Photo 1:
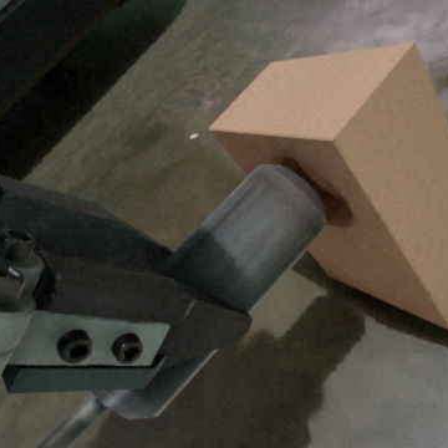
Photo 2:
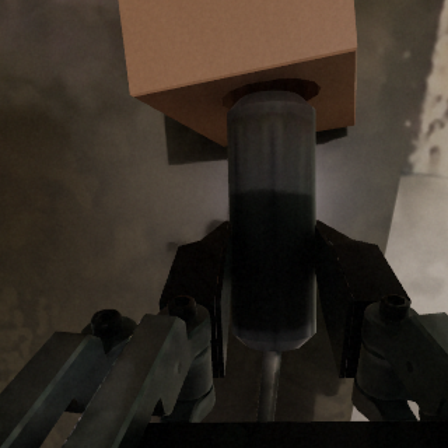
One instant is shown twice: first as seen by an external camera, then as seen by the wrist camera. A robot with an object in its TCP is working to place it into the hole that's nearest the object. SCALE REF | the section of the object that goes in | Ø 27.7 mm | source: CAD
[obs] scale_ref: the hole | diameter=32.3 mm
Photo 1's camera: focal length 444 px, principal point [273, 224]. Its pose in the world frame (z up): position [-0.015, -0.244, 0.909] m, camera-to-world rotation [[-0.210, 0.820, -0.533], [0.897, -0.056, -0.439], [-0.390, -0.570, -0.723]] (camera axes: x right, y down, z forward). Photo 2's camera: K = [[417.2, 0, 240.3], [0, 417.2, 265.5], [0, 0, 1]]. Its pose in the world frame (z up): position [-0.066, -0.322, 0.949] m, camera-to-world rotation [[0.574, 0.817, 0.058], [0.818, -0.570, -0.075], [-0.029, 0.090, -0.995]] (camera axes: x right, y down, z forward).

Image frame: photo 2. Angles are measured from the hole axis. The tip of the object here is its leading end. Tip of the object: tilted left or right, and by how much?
Right by 6°
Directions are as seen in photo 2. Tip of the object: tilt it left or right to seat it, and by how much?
Left by 6°
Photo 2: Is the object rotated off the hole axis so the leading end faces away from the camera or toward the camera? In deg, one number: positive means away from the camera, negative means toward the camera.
-1
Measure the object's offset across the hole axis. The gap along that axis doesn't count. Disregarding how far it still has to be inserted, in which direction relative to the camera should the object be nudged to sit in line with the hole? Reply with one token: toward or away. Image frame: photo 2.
away
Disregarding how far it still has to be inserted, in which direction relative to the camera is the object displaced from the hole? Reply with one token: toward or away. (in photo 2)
toward
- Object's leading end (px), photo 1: [300, 188]
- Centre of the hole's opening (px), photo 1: [310, 193]
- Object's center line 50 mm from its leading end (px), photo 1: [180, 314]
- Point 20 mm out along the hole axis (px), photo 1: [270, 242]
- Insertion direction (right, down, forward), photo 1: [0.62, -0.74, 0.25]
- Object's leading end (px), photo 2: [271, 99]
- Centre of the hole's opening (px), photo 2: [270, 97]
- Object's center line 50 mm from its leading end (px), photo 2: [270, 260]
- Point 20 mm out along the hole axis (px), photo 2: [276, 160]
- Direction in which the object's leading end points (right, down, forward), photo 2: [0.00, -0.99, -0.11]
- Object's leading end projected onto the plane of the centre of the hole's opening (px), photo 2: [270, 92]
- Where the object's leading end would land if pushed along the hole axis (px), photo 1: [304, 183]
